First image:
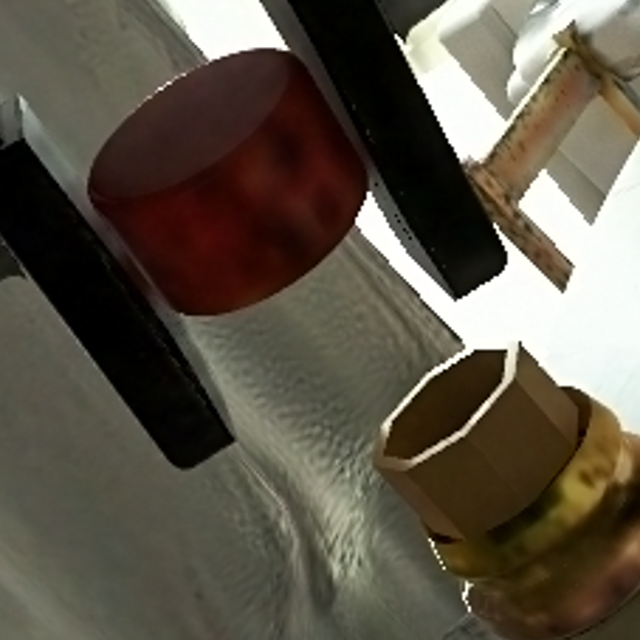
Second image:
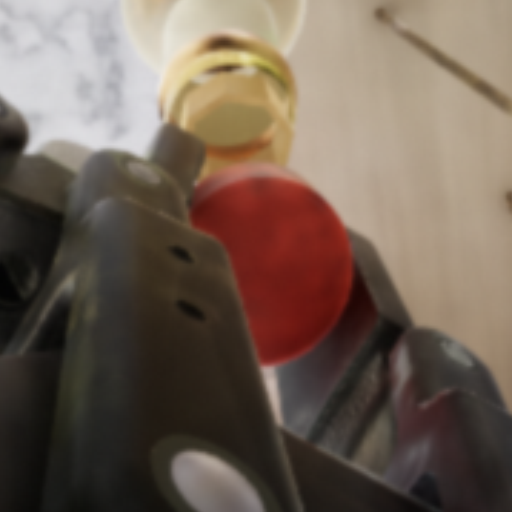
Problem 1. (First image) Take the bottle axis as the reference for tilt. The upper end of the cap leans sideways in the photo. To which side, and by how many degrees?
Right, 7°
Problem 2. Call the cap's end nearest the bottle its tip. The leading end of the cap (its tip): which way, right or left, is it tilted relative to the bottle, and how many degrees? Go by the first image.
Left, 7°
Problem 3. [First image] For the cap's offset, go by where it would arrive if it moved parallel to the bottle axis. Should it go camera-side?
Yes.
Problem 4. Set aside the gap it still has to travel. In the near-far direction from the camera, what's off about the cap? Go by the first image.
It's too far from the camera.
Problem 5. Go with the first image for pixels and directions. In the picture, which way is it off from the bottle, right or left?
left
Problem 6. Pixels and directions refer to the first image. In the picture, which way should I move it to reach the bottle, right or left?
right
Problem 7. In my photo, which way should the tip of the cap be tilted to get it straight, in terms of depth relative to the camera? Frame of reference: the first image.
Toward the camera
